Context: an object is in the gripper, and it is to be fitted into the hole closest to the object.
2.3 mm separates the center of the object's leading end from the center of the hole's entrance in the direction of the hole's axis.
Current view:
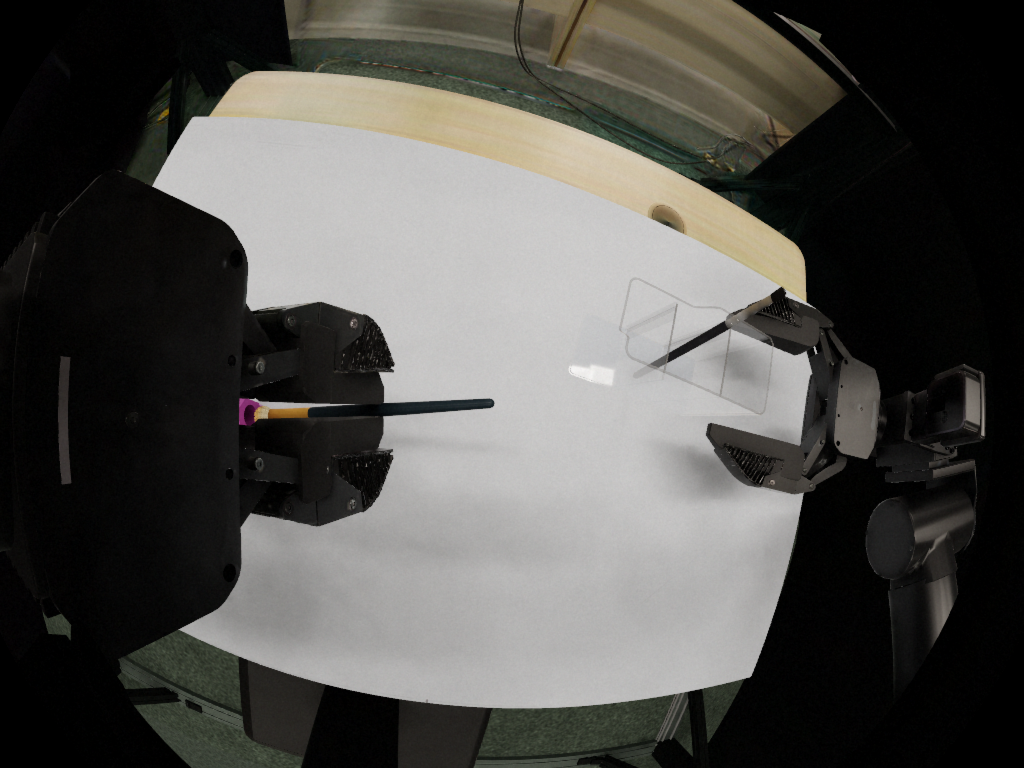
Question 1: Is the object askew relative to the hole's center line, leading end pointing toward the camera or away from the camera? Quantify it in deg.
0°
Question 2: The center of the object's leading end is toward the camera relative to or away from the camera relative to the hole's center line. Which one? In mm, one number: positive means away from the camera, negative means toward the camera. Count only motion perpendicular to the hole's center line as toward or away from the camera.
3.6
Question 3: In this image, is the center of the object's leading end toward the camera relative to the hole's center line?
No
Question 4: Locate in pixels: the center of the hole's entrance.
(250, 415)
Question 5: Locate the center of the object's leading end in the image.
(256, 416)
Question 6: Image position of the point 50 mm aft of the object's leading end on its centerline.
(309, 413)
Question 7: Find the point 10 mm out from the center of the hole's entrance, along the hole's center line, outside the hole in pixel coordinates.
(259, 415)
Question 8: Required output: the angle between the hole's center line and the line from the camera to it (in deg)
38°
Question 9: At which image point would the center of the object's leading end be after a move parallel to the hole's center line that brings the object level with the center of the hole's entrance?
(254, 416)
